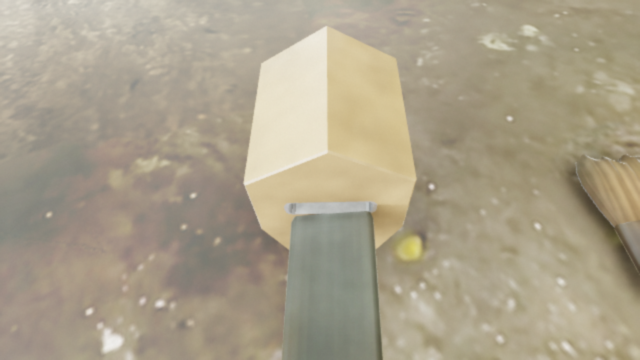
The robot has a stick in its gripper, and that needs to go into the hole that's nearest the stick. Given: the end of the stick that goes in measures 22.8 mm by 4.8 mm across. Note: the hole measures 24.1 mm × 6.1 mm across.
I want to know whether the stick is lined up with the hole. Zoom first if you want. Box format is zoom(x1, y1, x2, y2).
zoom(260, 170, 450, 360)
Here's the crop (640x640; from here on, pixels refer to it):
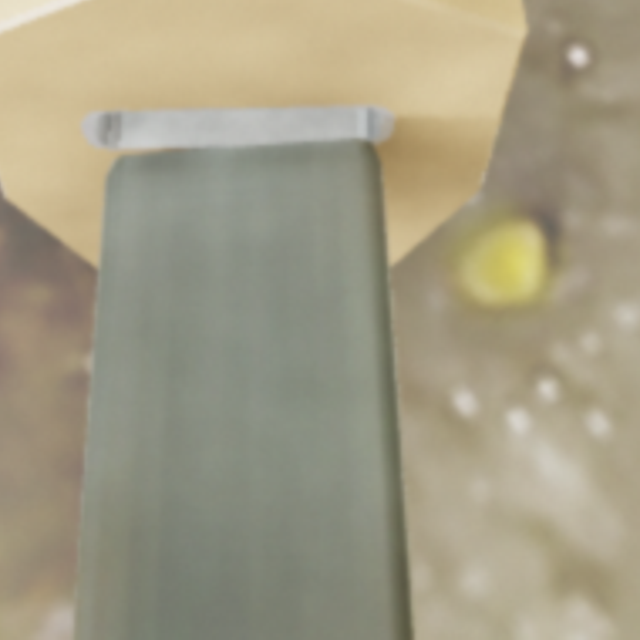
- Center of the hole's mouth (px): [237, 128]
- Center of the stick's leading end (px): [242, 156]
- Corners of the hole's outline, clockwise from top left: [90, 112], [384, 107], [379, 143], [98, 148]
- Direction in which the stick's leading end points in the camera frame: [0.02, -0.83, 0.56]
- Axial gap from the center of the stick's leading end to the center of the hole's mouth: 2.7 mm
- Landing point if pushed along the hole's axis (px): [242, 128]
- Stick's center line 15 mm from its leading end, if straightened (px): [244, 330]
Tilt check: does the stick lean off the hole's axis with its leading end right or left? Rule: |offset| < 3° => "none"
none
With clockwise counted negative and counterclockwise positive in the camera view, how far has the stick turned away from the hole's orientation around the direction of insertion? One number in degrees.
+8°
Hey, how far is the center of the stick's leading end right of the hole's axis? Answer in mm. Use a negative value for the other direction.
0.4
